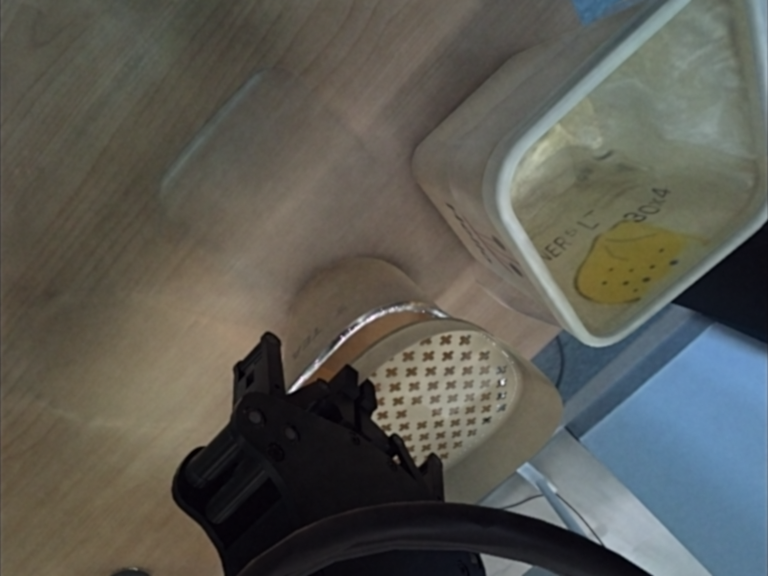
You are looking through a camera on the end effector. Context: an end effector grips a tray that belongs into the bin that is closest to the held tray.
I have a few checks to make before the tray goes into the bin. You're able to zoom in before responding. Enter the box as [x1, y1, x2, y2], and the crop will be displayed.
[230, 20, 690, 480]
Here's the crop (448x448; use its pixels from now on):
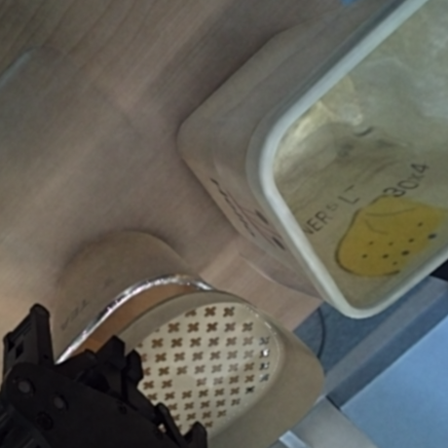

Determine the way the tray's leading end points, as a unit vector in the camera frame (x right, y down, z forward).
[-0.24, -0.47, 0.85]

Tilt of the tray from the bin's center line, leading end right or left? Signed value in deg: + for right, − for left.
2

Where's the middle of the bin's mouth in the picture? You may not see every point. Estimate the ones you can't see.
x=162, y=385

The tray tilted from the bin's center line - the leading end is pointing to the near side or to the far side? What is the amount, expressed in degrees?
5° to the near side

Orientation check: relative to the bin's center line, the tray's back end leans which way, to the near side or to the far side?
far side

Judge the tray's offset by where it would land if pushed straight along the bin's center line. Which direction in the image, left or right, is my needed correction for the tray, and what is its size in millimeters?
Left, 13 mm

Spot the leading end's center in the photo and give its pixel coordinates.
x=183, y=381

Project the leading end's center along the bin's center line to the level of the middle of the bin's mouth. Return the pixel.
x=173, y=359

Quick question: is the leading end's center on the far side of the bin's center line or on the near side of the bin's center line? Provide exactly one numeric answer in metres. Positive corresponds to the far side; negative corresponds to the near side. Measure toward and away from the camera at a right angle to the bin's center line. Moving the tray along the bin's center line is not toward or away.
-0.017

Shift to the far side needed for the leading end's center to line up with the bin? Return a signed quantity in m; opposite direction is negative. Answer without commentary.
0.017

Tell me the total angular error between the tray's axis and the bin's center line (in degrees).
5
